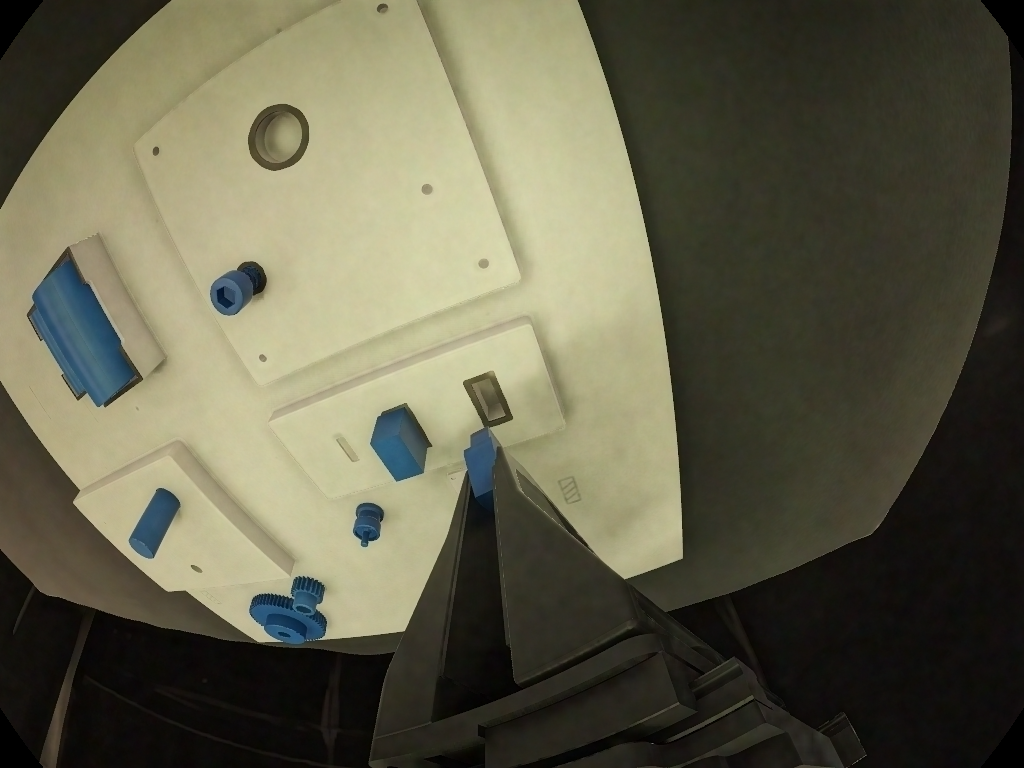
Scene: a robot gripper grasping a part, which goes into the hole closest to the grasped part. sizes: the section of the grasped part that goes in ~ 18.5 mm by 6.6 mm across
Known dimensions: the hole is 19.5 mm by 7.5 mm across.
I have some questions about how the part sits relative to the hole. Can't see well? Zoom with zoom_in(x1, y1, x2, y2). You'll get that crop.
zoom_in(410, 360, 590, 540)
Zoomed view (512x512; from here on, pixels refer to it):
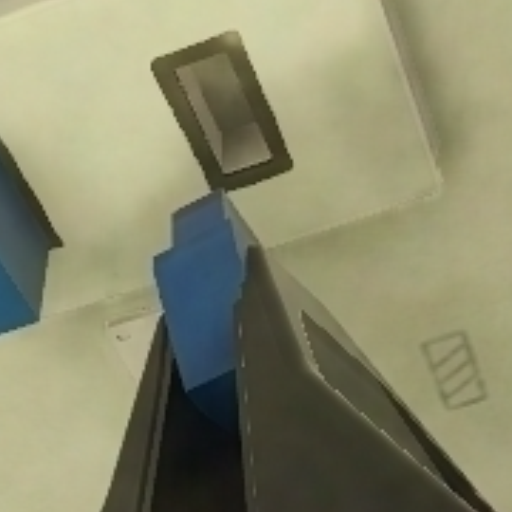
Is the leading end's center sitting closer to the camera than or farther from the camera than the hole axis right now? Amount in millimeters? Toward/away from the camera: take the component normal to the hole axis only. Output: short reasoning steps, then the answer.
Leading end at [238, 258], hole at [224, 117]
Gap along the axis ≈ 28.9 mm
Pushed straight in, it lands at [223, 116]
Its miss has a component of 1.4 px closer to the camera
Scale that way ≈ 6.12 px/mm
Offset = 1.4 / 6.12 = 0.2 mm
So: closer, 0.2 mm
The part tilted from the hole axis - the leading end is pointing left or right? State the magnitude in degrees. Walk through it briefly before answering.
Leading end at [238, 258]
10 mm back along its center line: [242, 309]
If it were straight, that would be at [244, 319]
The difference has a component of 1.1 px left
At about 9.27 px/mm, that's 1.1 / 9.27 = 0.1 mm
Its tail end leans asin(0.1 / 10) = 1° that way, so its leading end points right
So: right, 1°
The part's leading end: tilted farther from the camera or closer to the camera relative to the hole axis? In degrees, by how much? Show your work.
Leading end at [238, 258]
10 mm back along its center line: [242, 309]
If it were straight, that would be at [244, 319]
The difference has a component of 8.9 px closer to the camera
At about 6.6 px/mm, that's 8.9 / 6.6 = 1.3 mm
Its tail end leans asin(1.3 / 10) = 7° that way, so its leading end points farther from the camera
So: farther, 7°
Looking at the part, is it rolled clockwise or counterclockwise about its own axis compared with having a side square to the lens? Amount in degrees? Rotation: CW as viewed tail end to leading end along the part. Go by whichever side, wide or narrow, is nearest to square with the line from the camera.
counterclockwise, 26°
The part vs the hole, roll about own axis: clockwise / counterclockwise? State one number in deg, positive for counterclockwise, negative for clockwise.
10
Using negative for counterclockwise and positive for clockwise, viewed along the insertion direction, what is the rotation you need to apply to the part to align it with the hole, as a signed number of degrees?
+10°
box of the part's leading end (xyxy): [171, 186, 301, 325]
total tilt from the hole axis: 8°
